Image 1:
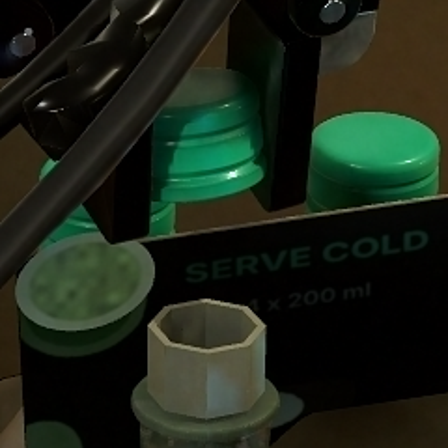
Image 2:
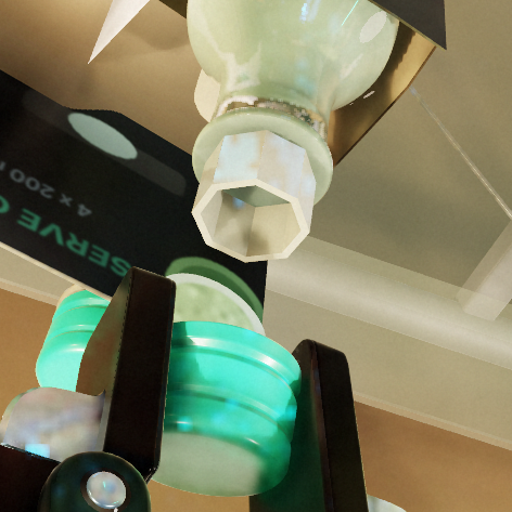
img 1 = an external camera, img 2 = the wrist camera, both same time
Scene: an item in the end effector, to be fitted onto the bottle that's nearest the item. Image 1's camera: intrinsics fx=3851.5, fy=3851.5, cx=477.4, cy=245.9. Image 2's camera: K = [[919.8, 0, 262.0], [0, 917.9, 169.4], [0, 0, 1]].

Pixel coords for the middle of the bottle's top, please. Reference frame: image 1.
[206, 325]
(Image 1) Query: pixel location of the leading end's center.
[193, 178]
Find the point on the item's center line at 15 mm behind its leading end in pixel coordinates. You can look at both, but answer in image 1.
[185, 97]
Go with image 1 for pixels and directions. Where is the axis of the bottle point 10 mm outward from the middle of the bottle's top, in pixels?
[207, 275]
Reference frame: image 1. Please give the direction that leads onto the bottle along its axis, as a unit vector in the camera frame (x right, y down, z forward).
[-0.05, 0.89, 0.44]
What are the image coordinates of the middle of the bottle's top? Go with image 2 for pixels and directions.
[250, 222]
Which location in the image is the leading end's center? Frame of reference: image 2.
[219, 362]
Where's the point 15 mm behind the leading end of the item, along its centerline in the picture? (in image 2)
[201, 454]
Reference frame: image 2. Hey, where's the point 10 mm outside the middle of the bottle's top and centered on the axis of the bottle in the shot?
[242, 263]
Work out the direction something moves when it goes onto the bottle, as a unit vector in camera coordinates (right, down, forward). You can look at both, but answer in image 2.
[0.13, -0.65, 0.75]
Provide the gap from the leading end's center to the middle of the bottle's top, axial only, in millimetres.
27 mm
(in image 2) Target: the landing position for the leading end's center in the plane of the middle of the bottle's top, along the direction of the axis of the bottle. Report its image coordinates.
[245, 239]
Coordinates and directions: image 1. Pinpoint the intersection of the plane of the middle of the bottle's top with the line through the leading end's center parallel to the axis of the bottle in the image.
[191, 316]
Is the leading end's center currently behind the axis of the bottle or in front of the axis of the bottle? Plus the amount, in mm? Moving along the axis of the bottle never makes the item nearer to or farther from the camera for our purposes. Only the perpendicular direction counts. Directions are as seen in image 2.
behind, 4 mm
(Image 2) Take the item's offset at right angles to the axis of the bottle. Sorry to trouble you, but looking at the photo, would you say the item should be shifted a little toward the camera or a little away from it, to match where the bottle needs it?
toward
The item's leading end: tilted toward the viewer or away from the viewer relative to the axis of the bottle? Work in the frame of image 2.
toward
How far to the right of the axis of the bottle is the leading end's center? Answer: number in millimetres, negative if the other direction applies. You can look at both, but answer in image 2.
0
